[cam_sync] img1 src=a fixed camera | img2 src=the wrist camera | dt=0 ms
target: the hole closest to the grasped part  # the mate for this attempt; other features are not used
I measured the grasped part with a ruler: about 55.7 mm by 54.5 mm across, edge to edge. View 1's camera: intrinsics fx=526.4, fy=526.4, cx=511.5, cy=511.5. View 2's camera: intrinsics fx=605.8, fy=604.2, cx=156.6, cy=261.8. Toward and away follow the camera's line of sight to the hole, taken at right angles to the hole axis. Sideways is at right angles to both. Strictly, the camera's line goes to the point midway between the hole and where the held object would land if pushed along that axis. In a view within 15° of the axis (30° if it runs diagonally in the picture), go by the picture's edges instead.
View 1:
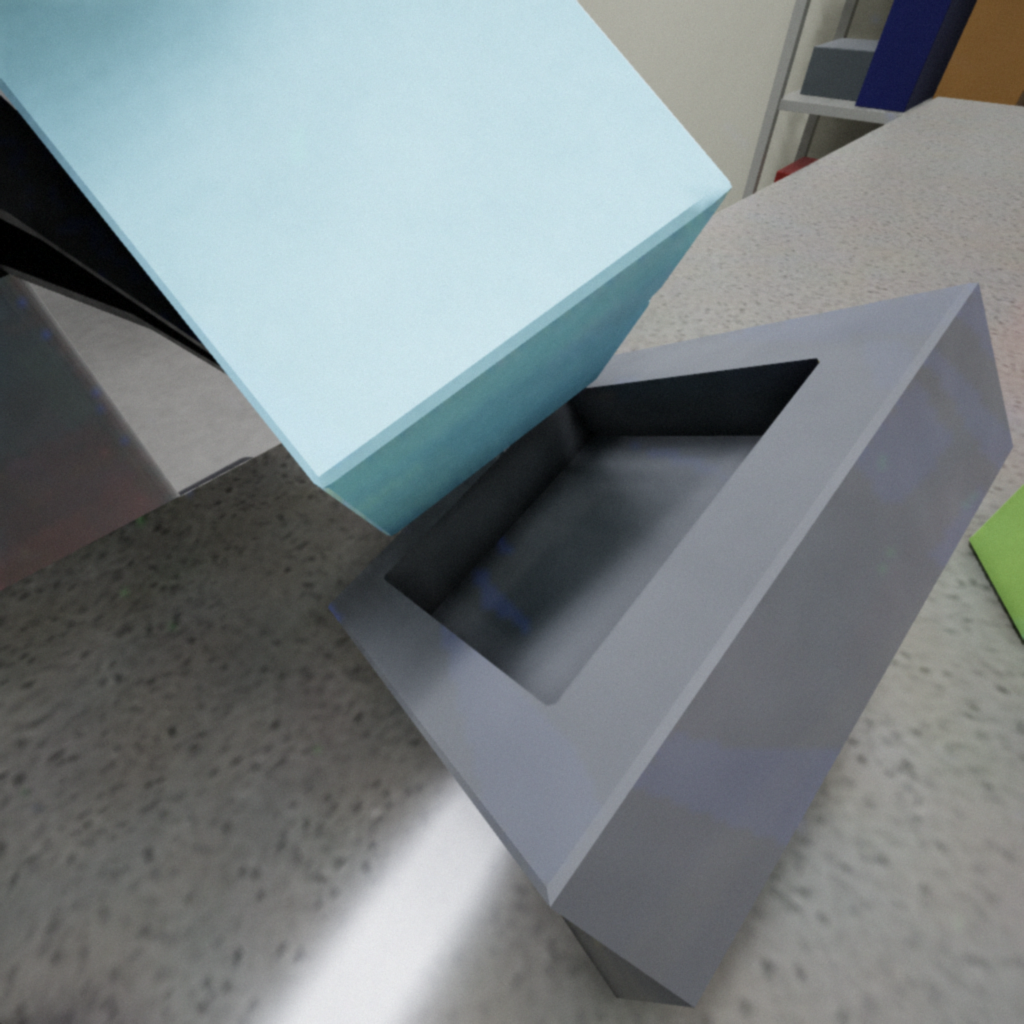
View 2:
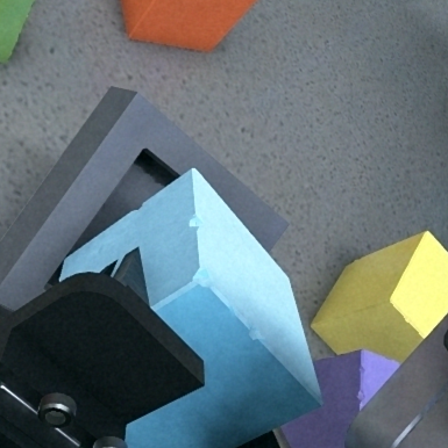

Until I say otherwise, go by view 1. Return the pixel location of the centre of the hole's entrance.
x=559, y=489
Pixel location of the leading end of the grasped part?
x=514, y=411
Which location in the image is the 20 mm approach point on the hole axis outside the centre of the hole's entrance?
x=490, y=395
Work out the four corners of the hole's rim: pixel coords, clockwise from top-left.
x=563, y=391, x=823, y=357, x=550, y=709, x=382, y=578
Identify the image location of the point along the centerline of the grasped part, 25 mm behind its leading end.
x=411, y=285
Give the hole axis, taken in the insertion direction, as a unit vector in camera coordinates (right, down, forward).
[0.57, 0.70, 0.43]
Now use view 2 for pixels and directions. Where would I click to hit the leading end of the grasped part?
x=177, y=268
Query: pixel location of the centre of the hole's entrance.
x=154, y=260
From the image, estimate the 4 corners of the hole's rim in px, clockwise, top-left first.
x=144, y=146, x=253, y=234, x=163, y=358, x=42, y=288
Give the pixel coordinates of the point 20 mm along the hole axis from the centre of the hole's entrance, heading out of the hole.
x=177, y=279
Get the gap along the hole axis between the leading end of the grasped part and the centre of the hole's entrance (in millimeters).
16.3
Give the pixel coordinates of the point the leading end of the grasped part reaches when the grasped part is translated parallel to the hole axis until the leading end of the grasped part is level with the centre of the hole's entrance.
x=158, y=253
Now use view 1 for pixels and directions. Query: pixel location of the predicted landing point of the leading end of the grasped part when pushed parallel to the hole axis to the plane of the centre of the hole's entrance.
x=570, y=489
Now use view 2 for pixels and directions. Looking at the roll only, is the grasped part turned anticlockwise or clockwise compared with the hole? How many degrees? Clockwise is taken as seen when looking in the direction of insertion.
9 degrees clockwise
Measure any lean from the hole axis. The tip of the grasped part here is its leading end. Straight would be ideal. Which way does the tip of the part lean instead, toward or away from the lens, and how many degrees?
Away from the lens, 8°
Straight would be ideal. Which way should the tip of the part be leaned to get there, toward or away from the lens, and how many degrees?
Toward the lens, 8°
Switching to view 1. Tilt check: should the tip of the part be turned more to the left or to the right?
left
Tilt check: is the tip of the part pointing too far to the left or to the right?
right
